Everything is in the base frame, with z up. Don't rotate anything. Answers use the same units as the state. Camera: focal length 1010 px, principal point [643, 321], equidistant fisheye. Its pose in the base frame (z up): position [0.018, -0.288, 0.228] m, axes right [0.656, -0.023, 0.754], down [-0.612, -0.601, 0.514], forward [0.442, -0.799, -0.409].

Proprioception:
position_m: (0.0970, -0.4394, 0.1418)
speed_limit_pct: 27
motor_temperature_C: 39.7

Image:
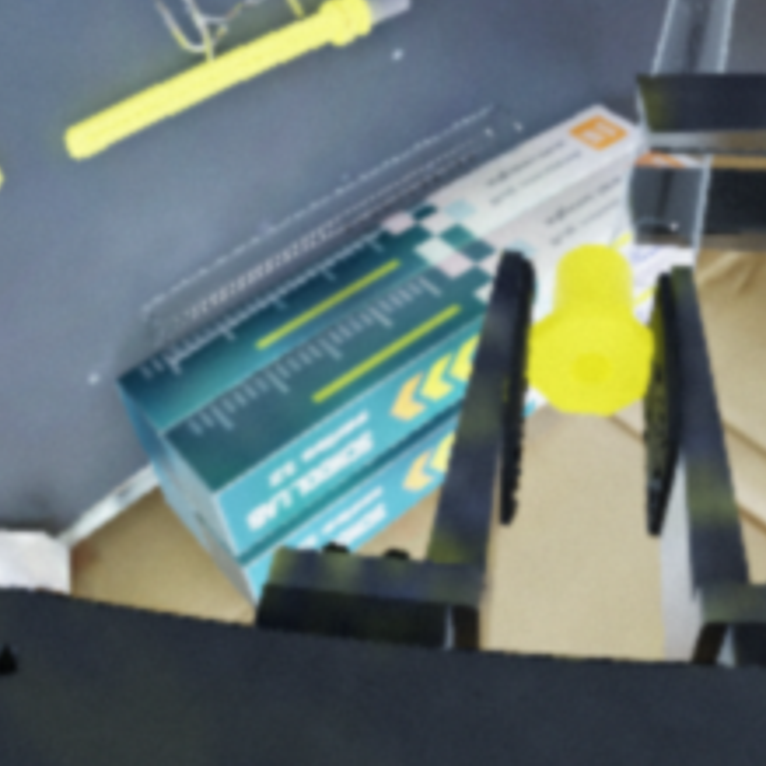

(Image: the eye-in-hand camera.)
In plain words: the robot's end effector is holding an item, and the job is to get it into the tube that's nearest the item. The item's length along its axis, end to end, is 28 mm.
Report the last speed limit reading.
27%

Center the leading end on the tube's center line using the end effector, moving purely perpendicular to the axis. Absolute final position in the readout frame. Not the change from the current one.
(0.1027, -0.4408, 0.1508)

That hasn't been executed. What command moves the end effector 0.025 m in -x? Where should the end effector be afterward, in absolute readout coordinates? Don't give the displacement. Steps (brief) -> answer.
Now at (0.0970, -0.4394, 0.1418)
Move by (-0.0250, 0.0000, 0.0000)
x: 0.0970 - 0.0250 = 0.0720
y: -0.4394 + 0.0000 = -0.4394
z: 0.1418 + 0.0000 = 0.1418
Answer: (0.0720, -0.4394, 0.1418)
